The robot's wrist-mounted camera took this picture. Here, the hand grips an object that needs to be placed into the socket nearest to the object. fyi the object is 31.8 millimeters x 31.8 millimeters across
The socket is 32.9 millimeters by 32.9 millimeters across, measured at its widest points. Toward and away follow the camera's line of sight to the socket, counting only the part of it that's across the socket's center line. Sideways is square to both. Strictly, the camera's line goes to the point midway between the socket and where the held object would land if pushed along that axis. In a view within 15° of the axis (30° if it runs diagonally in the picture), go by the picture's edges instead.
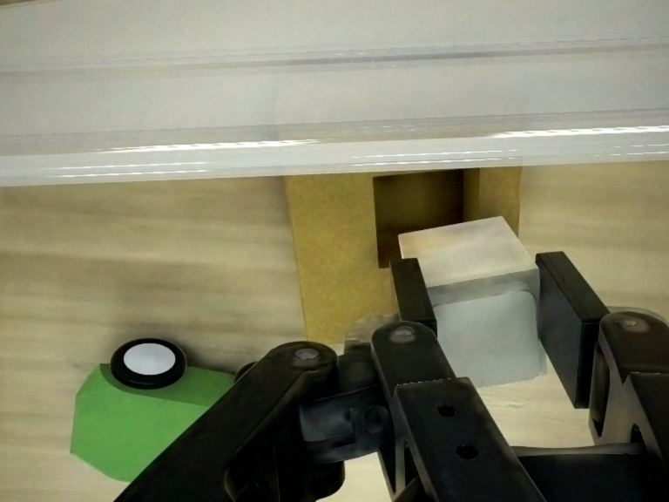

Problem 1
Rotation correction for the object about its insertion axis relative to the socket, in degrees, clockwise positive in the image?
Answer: +6
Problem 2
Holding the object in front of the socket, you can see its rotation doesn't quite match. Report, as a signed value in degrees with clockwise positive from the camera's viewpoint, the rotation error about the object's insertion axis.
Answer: -6 degrees
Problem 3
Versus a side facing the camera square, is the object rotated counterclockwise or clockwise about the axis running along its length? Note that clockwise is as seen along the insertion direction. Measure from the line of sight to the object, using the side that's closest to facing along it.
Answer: clockwise
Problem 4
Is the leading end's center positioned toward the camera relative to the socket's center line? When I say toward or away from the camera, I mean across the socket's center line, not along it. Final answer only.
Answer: no
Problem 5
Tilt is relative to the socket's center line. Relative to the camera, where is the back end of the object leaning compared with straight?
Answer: Toward the camera
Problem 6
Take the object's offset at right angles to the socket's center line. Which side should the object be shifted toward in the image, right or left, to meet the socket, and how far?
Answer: Left, 3.4 mm
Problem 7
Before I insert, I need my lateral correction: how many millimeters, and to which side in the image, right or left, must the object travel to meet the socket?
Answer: 3.4 mm, left
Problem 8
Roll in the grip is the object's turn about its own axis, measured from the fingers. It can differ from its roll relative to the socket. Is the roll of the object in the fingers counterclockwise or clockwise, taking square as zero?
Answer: counterclockwise
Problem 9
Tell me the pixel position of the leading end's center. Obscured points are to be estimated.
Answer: (455, 271)
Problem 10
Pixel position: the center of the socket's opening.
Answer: (427, 220)
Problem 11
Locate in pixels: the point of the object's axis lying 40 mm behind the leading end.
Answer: (482, 337)
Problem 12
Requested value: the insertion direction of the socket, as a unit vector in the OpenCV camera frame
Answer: [-0.01, -0.48, 0.88]
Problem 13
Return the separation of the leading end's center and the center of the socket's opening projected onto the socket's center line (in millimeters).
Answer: 11.6 mm
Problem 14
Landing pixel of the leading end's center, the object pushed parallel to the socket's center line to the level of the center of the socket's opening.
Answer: (449, 253)
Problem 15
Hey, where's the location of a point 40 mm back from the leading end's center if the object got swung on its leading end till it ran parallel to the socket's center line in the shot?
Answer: (483, 350)
